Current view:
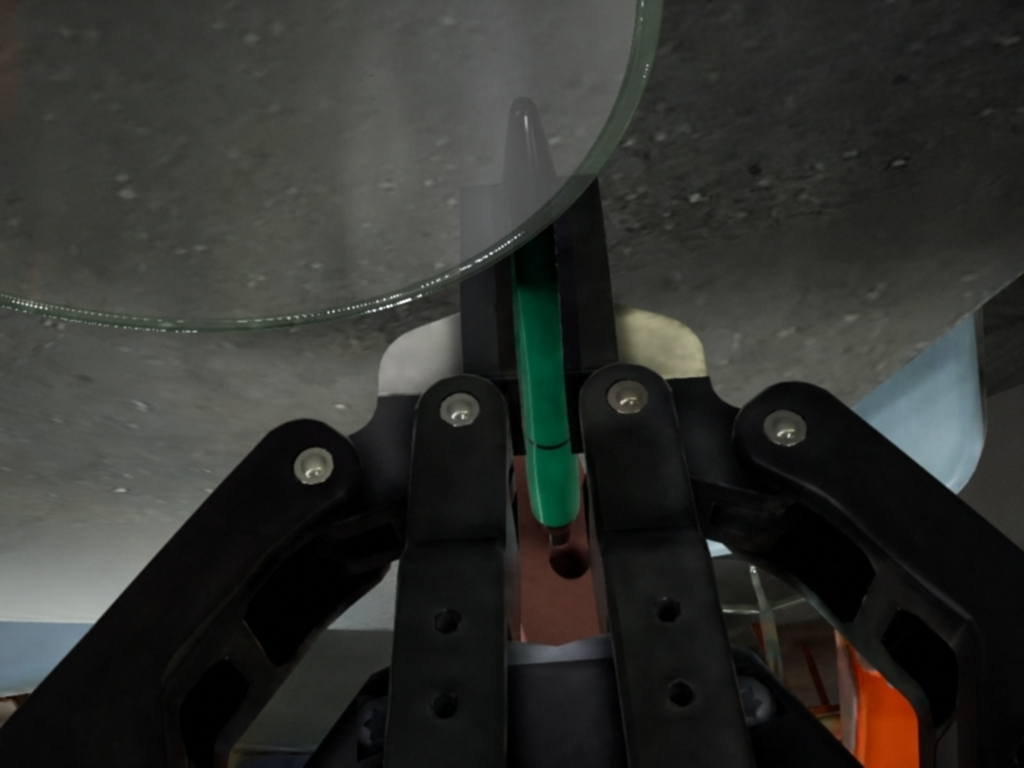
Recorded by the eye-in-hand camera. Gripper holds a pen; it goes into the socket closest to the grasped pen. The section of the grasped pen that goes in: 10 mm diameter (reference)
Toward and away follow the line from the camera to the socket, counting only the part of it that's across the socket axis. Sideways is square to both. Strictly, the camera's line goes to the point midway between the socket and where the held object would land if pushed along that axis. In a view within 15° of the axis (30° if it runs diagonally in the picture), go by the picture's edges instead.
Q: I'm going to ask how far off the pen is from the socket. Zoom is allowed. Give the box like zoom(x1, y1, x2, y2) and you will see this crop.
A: zoom(460, 470, 620, 630)
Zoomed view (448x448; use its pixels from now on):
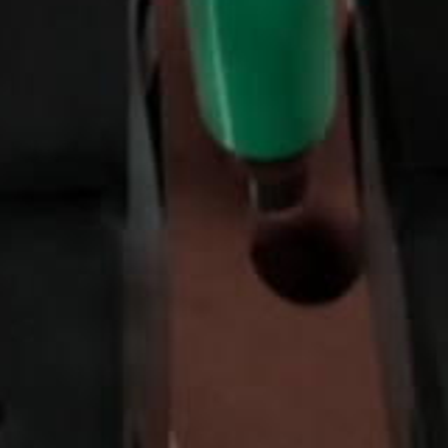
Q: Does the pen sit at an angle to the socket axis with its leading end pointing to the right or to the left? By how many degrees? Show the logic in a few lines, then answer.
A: Leading end at x=274, y=184
20 mm back along its center line: x=266, y=84
If it were straight, that would be at x=311, y=104
The difference has a component of 50.2 px to the left
At about 11.89 px/mm, that's 50.2 / 11.89 = 4.2 mm
Its tail end leans asin(4.2 / 20) = 12° that way, so its leading end points to the right
So: 12° right
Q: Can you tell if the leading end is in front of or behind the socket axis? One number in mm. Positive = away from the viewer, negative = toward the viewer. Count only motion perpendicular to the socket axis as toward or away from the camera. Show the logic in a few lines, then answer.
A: Leading end at x=274, y=184, socket at x=307, y=248
Gap along the axis ≈ 3.4 mm
Pushed straight in, it lands at x=268, y=197
Its miss has a component of 26.9 px away from the viewer
Scale that way ≈ 10.31 px/mm
Offset = 26.9 / 10.31 = 2.6 mm
So: 2.6
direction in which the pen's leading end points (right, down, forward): [0.07, 0.55, 0.83]
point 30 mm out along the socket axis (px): x=369, y=131
